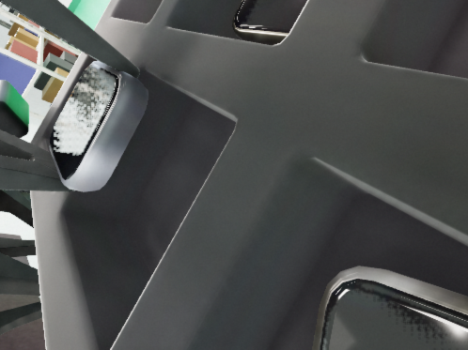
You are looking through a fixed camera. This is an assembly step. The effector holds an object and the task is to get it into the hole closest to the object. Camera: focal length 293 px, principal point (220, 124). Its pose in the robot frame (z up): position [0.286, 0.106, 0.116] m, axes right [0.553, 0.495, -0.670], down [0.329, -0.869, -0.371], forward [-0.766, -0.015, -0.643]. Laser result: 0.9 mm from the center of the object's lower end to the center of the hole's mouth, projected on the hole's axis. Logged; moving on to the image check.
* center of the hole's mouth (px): (124, 178)
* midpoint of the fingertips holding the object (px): (108, 128)
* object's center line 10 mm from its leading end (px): (83, 115)
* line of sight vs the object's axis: 68°
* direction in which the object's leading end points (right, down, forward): [0.67, 0.36, 0.65]
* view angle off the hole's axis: 63°
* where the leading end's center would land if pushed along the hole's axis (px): (113, 127)

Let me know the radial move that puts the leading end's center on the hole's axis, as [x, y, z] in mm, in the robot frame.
[24.1, -7.1, 0.0]

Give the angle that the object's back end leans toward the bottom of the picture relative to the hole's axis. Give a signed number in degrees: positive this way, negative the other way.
0

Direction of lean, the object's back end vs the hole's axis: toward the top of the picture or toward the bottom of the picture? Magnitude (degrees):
0°

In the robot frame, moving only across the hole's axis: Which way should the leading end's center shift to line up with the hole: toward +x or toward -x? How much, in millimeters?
+x, 24 mm

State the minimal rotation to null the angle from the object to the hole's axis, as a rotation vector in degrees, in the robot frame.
[0, 0, 0]

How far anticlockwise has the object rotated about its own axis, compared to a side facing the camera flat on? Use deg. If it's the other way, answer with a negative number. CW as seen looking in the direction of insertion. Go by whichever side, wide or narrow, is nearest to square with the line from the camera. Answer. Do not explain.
-10

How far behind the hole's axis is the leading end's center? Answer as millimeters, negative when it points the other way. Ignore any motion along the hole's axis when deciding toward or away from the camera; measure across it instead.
21

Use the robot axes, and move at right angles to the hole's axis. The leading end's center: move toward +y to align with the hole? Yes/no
no
